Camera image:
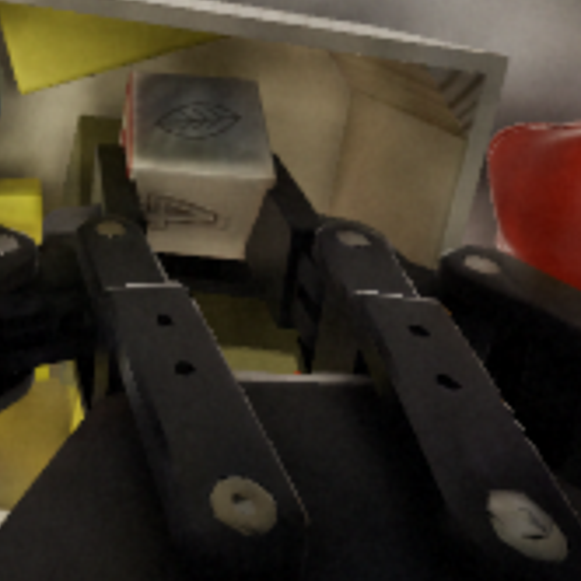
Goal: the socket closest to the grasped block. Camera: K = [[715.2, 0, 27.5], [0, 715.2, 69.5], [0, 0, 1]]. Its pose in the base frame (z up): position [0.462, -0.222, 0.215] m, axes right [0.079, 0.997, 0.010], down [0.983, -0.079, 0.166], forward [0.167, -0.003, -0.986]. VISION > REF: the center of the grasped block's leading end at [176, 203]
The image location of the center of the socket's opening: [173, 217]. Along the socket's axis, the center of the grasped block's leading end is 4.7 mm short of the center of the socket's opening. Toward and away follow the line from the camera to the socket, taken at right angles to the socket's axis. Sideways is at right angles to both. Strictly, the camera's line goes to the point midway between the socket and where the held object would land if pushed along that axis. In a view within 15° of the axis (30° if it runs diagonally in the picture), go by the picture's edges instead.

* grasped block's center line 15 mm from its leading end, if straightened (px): [192, 164]

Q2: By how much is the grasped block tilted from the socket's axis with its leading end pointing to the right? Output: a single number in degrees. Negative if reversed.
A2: +5

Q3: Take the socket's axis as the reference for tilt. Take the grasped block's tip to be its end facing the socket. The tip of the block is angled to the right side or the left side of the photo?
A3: It is angled to the right side.

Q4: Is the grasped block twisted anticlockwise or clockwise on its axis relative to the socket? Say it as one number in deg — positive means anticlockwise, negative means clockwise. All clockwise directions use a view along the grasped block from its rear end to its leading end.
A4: -2

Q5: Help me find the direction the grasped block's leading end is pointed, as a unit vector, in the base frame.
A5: [0.84, -0.07, -0.53]

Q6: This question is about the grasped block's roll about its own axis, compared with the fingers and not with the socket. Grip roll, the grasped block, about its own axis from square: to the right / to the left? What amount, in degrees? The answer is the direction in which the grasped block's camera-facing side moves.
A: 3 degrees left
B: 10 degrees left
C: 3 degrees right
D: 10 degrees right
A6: A

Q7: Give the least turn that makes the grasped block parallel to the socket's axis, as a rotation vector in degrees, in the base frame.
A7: [-3, 2, -4]
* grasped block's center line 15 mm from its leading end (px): [186, 163]

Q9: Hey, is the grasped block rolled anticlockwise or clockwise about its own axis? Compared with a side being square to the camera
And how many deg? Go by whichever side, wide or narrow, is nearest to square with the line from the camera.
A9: 13 degrees anticlockwise
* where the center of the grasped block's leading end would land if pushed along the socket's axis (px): [172, 215]
